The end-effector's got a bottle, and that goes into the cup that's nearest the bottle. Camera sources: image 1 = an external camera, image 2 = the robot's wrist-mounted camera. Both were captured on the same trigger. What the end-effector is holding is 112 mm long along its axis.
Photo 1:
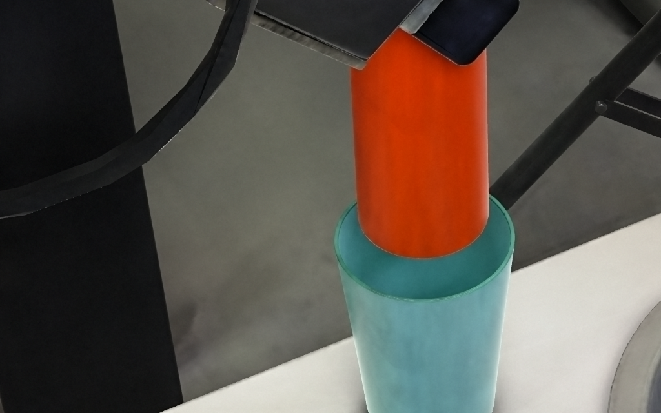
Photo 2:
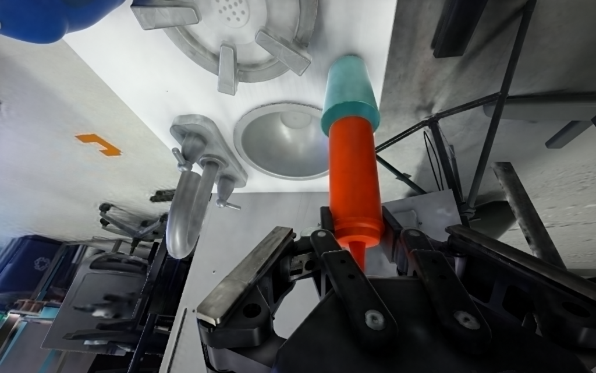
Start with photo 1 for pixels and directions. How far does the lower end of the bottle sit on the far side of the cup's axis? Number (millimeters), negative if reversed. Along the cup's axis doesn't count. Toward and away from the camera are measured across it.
0.2
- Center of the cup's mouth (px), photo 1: (424, 236)
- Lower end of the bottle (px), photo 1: (423, 215)
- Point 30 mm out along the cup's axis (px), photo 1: (421, 154)
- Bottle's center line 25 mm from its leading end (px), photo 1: (420, 145)
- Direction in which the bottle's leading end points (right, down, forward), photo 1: [0.05, 0.73, 0.68]
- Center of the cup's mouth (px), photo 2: (349, 124)
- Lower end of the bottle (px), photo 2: (350, 131)
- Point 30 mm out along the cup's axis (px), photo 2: (351, 152)
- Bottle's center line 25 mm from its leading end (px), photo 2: (351, 155)
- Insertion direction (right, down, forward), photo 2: [0.08, -0.86, 0.50]
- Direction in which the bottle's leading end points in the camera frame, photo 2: [0.06, -0.87, 0.49]
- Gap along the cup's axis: 7.7 mm
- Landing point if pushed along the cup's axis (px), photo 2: (350, 124)
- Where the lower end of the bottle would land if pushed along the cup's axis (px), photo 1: (424, 236)
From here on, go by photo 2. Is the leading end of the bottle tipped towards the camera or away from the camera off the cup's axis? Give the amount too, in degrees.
0 degrees
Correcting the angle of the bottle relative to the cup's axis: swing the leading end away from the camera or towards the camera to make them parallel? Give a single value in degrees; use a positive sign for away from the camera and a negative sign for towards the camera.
0
